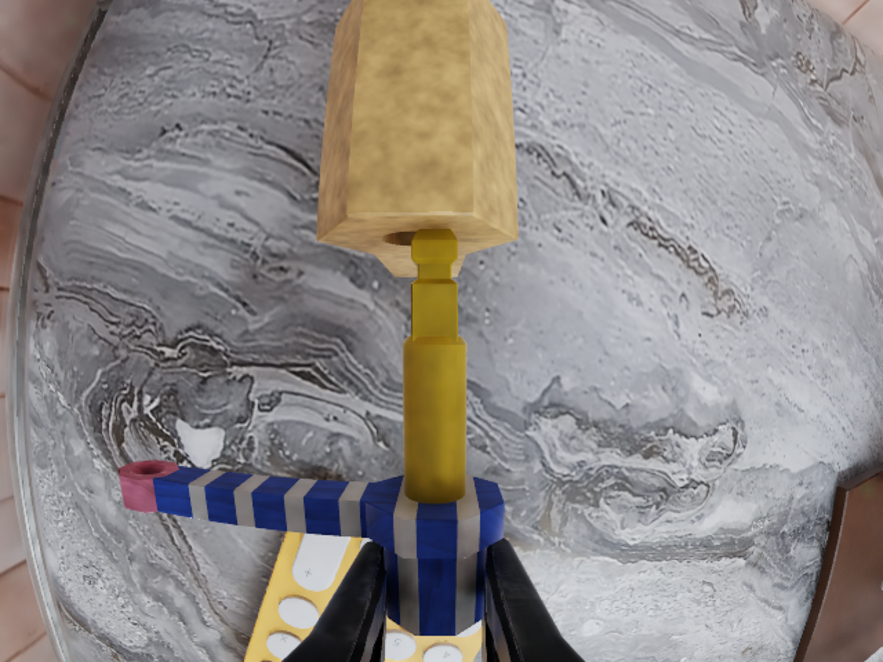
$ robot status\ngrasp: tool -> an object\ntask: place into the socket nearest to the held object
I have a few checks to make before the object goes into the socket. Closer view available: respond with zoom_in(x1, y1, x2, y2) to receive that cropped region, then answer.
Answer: zoom_in(240, 170, 610, 540)
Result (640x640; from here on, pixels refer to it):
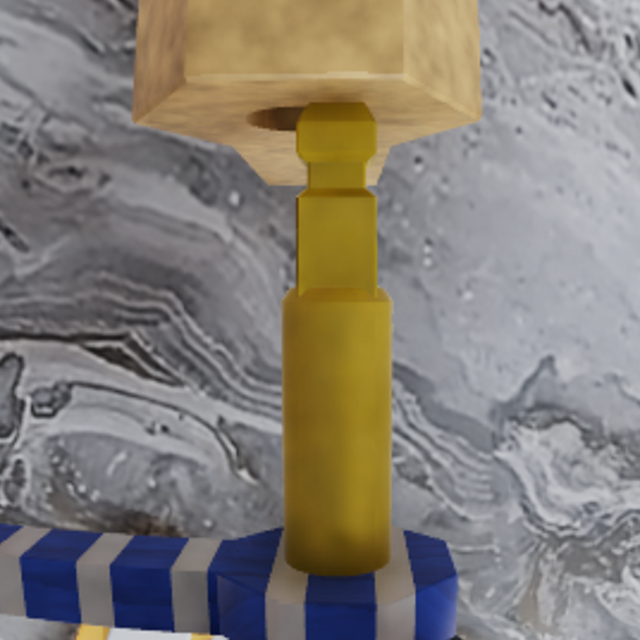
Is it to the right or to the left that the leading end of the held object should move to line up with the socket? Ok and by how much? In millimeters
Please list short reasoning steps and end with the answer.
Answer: Leading end at (337, 107), socket at (304, 120)
Gap along the axis ≈ 0.9 mm
Pushed straight in, it lands at (337, 99)
Its miss has a component of 32.3 px to the right
Scale that way ≈ 8.59 px/mm
Offset = 32.3 / 8.59 = 3.8 mm
Answer: 3.8 mm left
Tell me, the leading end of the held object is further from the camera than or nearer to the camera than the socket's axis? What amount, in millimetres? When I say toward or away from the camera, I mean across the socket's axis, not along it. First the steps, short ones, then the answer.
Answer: Leading end at (337, 107), socket at (304, 120)
Gap along the axis ≈ 0.9 mm
Pushed straight in, it lands at (337, 99)
Its miss has a component of 20.3 px nearer to the camera
Scale that way ≈ 1.96 px/mm
Offset = 20.3 / 1.96 = 10.4 mm
Answer: 10.4 mm nearer
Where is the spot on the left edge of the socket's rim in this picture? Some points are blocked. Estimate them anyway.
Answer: (244, 120)
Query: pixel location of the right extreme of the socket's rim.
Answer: (364, 120)
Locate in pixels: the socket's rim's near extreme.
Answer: (303, 105)
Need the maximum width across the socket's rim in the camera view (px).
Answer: 120
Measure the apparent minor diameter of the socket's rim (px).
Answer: 26
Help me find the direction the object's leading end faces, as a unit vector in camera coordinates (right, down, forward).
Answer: [0.00, -1.00, 0.00]
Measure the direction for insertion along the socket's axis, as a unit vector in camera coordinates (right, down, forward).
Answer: [0.00, -1.00, 0.01]
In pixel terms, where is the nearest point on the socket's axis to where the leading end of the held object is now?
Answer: (304, 126)
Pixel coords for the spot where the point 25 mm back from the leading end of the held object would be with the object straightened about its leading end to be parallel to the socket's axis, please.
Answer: (336, 335)
